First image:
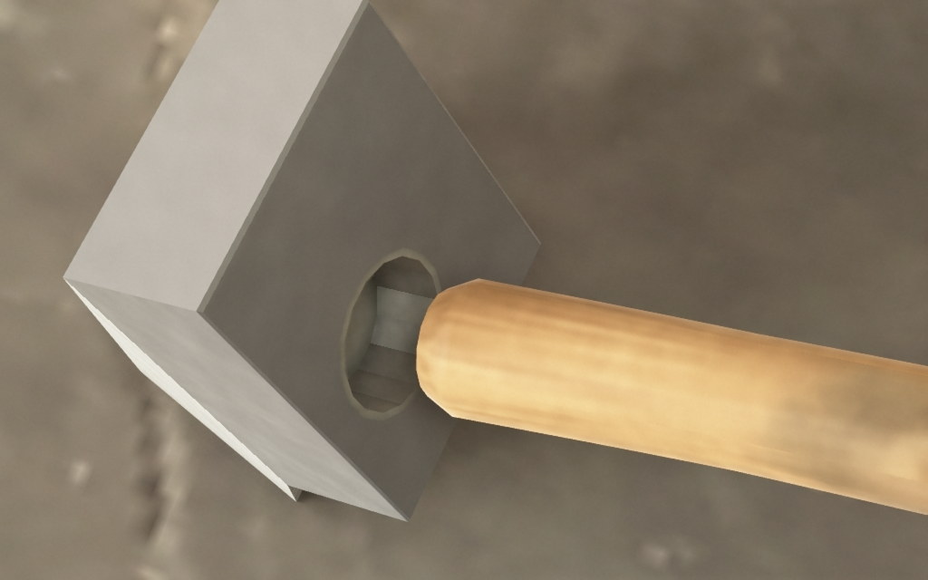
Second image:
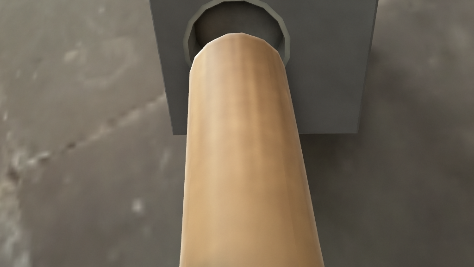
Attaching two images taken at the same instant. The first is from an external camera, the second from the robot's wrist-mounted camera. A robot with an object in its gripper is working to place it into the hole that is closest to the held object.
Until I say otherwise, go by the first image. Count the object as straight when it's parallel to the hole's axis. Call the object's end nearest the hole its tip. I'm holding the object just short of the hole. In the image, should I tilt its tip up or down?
Up
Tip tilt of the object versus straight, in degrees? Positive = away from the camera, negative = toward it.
-7°
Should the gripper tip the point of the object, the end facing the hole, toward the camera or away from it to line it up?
Away from it
